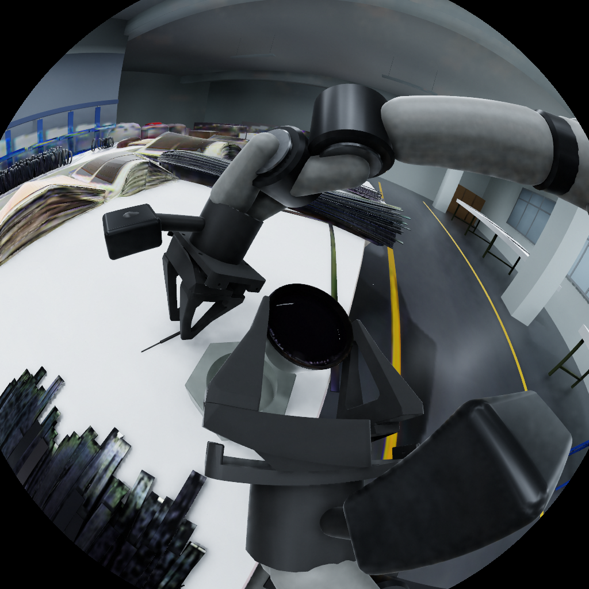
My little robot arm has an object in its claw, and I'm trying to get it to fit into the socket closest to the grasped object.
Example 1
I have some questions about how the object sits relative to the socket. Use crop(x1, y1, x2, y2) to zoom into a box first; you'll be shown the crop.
crop(150, 240, 390, 480)
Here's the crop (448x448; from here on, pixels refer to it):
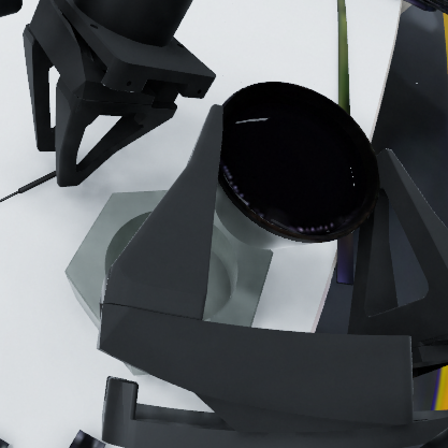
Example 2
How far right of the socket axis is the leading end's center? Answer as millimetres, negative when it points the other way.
33.2
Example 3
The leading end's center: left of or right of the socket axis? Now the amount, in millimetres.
right, 33.2 mm
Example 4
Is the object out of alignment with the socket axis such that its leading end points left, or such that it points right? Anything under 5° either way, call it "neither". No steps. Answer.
left
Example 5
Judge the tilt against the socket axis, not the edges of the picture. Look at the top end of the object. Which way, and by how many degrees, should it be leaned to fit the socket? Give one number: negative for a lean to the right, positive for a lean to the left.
+9.9°
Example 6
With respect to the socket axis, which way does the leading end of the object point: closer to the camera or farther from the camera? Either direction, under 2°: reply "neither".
farther
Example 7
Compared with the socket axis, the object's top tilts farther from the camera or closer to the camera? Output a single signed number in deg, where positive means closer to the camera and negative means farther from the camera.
7.0
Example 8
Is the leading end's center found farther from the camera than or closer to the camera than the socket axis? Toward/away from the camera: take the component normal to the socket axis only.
farther
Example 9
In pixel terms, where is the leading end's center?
[262, 201]
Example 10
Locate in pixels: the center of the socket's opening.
[171, 264]
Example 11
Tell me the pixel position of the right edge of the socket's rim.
[237, 279]
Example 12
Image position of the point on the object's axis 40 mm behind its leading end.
[301, 153]
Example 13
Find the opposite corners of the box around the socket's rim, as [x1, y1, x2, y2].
[105, 209, 237, 326]
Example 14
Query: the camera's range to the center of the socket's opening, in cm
20.4 cm
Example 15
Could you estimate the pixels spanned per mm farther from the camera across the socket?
1.9
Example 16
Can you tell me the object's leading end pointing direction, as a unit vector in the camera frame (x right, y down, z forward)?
[-0.36, 0.61, 0.71]
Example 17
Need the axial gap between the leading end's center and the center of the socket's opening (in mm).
36.5 mm
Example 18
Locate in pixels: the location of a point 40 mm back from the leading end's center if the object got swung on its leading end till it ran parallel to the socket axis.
[284, 137]
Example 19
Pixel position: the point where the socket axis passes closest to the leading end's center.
[174, 223]
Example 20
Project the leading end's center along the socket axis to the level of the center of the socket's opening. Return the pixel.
[247, 243]
